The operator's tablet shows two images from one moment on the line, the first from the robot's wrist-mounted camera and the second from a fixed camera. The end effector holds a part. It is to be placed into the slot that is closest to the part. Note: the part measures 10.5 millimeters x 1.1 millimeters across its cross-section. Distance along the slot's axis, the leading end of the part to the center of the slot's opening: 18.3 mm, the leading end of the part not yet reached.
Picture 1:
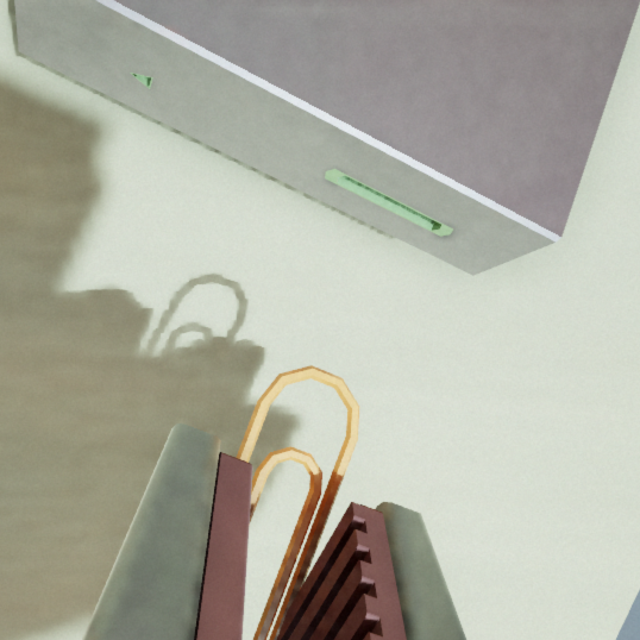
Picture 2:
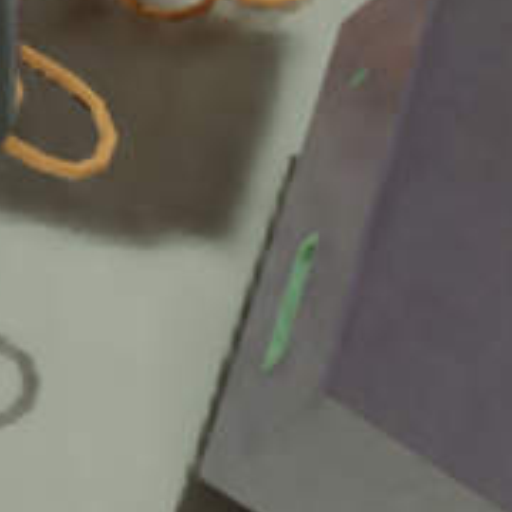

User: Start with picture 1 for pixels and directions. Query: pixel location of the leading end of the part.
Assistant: (327, 371)
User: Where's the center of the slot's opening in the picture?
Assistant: (389, 203)
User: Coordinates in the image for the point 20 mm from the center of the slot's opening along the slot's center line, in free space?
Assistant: (322, 391)
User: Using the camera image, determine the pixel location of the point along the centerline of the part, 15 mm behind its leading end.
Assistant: (271, 519)
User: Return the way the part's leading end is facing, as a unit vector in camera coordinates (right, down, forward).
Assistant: [0.35, -0.94, 0.01]
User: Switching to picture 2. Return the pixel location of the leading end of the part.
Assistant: (111, 154)
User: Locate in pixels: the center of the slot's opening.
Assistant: (291, 300)
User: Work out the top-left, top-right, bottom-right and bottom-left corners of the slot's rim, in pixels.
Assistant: (298, 252), (316, 239), (282, 348), (265, 361)
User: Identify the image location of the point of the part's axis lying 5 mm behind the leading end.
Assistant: (54, 120)
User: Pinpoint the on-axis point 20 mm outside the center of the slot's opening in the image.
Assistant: (80, 158)
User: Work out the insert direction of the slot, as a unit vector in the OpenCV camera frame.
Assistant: [0.74, 0.52, 0.42]
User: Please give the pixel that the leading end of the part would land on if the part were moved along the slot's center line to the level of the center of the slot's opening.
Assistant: (304, 284)
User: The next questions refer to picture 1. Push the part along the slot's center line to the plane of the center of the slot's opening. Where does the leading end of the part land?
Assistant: (389, 196)
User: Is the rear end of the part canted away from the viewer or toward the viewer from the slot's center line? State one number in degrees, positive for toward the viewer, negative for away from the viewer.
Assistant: -4.6
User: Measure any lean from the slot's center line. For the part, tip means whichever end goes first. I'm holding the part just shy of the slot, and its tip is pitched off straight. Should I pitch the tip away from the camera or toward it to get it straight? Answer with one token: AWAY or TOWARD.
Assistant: AWAY
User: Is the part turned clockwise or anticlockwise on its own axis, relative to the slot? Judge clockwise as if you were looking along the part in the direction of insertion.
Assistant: anticlockwise
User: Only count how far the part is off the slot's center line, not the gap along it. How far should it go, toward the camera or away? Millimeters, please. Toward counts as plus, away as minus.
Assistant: -2 mm
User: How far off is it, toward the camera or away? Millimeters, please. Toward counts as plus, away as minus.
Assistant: +2 mm
